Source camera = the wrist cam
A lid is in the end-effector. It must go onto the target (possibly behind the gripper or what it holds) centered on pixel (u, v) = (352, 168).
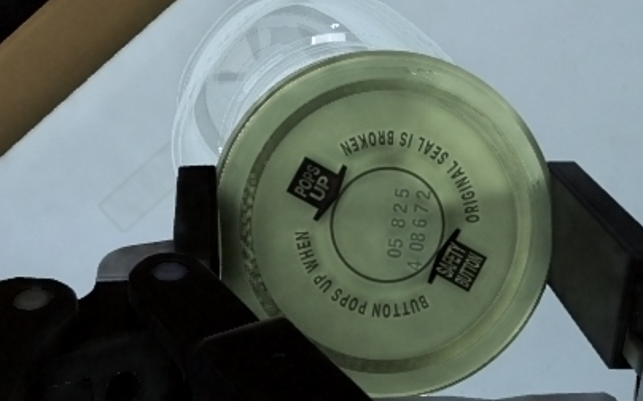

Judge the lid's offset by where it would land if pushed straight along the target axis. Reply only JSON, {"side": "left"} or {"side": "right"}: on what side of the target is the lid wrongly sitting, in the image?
{"side": "left"}
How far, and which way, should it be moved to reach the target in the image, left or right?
2 mm right
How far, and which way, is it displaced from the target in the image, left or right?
2 mm left
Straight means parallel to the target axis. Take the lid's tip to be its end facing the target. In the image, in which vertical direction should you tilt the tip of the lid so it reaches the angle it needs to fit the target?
Up
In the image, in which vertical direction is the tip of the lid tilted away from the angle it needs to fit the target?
Down
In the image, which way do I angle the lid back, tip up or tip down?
Tip up
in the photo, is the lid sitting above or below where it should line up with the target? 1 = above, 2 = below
2
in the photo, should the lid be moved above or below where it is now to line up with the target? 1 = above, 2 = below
1
